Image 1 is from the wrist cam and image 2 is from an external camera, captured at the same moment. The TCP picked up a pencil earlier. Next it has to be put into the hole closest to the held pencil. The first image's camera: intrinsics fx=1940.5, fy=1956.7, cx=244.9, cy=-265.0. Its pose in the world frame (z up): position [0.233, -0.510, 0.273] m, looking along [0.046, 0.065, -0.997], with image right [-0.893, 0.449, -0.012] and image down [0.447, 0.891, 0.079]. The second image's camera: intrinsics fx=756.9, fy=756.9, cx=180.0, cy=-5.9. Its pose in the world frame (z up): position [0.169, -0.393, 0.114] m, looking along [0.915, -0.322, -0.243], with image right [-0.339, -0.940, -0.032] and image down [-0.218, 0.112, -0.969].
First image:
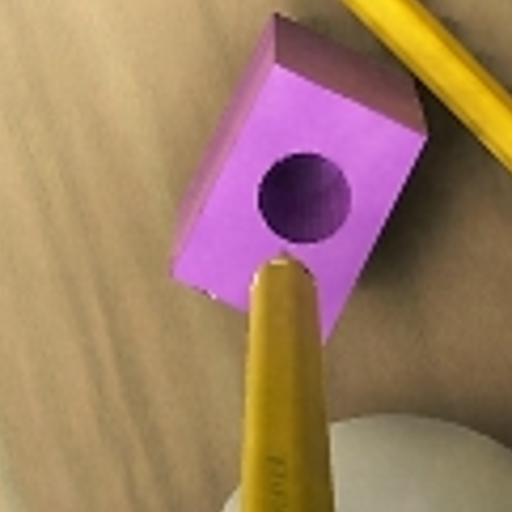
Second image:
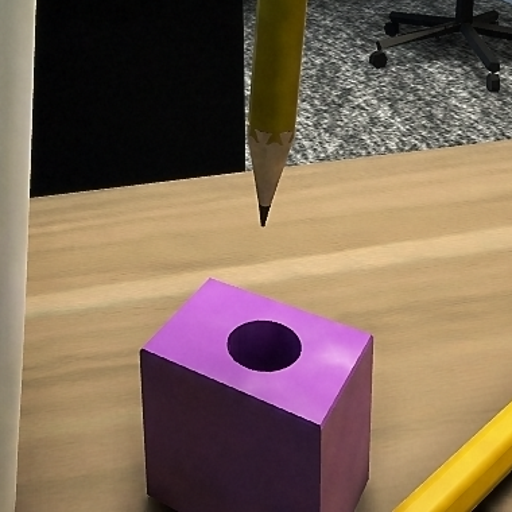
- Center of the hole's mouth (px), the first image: [304, 198]
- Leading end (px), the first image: [284, 252]
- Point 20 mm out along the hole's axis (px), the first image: [307, 252]
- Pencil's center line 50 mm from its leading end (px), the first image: [285, 394]
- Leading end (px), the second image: [262, 225]
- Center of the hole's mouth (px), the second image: [264, 344]
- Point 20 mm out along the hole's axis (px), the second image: [263, 233]
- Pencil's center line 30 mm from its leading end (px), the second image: [278, 45]
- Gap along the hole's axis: 19.7 mm
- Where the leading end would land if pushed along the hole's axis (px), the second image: [263, 333]
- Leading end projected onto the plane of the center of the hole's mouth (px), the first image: [282, 199]

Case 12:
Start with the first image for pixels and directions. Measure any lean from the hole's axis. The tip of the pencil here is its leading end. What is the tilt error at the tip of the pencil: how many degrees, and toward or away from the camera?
5° away from the camera

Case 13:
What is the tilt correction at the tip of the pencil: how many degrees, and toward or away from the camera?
5° toward the camera

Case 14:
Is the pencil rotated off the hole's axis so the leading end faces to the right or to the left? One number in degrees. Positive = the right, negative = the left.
0
